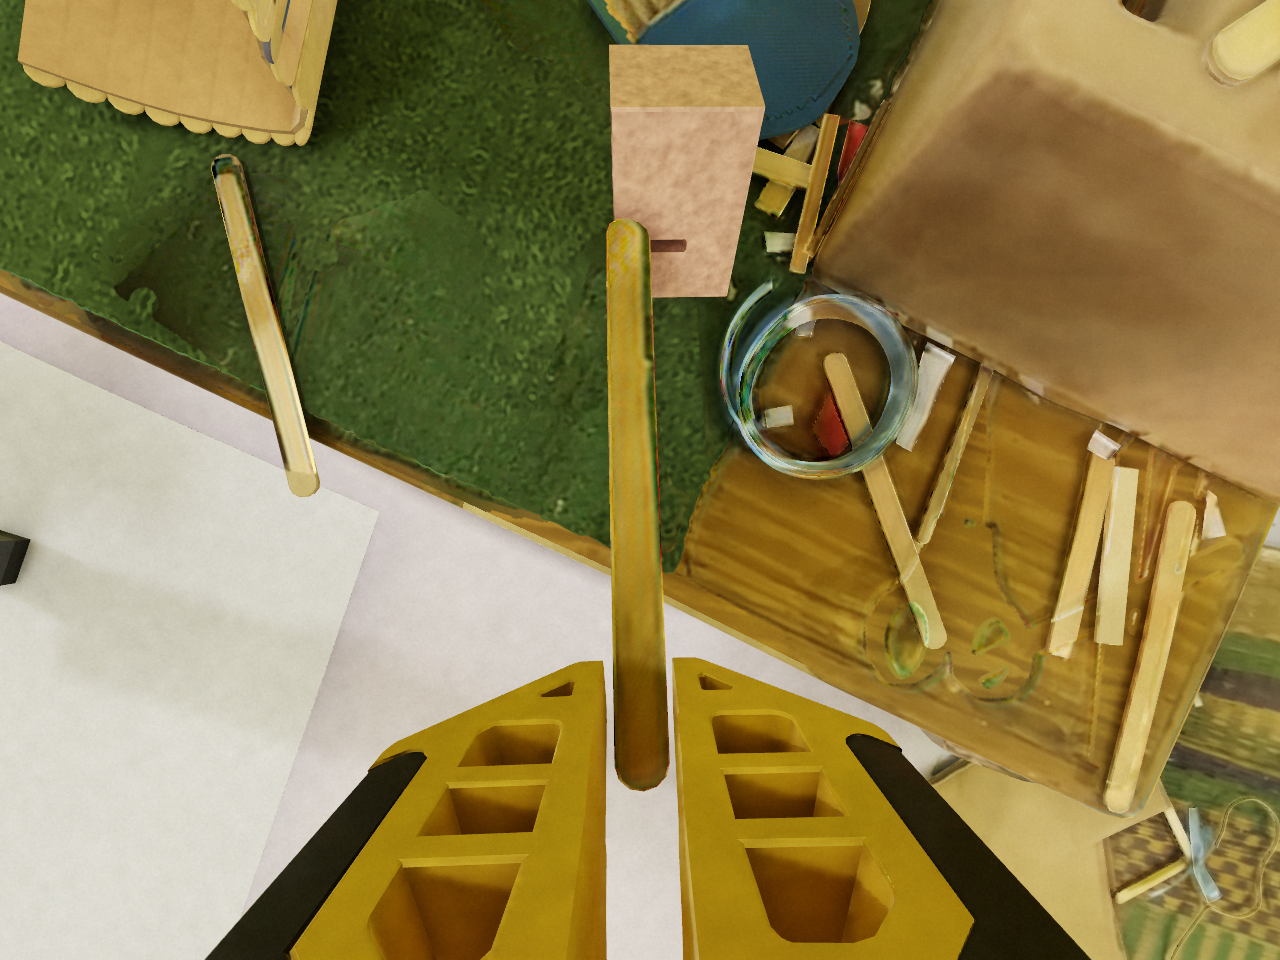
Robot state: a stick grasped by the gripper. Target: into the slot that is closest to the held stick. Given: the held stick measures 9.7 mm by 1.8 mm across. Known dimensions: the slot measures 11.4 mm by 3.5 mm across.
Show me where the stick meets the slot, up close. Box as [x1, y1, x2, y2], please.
[500, 80, 750, 330]
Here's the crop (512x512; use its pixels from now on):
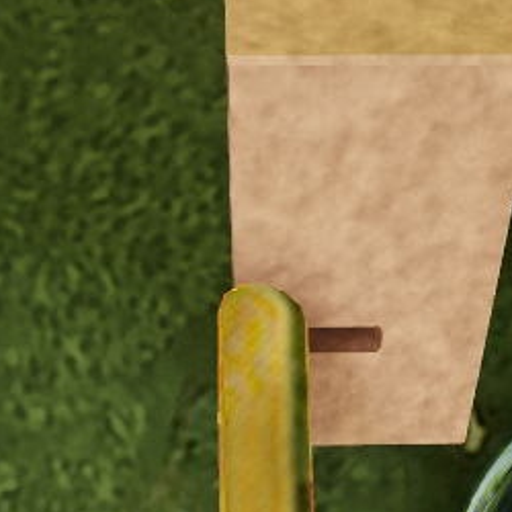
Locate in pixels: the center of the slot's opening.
(333, 340)
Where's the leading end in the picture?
(261, 286)
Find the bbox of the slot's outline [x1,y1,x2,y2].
[284, 326, 382, 353]
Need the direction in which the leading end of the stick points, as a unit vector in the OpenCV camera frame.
[-0.03, -0.97, 0.23]
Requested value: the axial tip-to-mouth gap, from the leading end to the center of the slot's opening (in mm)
2.8
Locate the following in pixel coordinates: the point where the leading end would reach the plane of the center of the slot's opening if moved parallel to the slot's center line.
(260, 270)
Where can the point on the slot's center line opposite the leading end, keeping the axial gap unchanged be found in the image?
(334, 356)
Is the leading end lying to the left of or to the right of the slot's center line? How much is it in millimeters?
7.6 mm left
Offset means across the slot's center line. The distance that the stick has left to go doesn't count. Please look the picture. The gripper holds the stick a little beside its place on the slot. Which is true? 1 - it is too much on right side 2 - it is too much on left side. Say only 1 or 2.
2
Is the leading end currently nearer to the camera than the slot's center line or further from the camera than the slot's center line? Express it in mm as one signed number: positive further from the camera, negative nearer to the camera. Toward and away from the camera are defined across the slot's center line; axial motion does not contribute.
-9.6
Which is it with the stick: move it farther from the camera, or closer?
Move it farther from the camera, 9.6 mm.
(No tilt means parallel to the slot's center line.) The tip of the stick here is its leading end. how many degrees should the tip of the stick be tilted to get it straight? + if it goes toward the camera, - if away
-16°
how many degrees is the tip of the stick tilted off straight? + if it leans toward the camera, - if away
+16°
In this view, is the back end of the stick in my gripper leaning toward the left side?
Yes
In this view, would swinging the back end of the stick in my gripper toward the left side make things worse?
Yes
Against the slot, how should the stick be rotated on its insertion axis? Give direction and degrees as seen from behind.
Anticlockwise 12°
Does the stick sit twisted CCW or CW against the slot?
It sits twisted 12° CW.
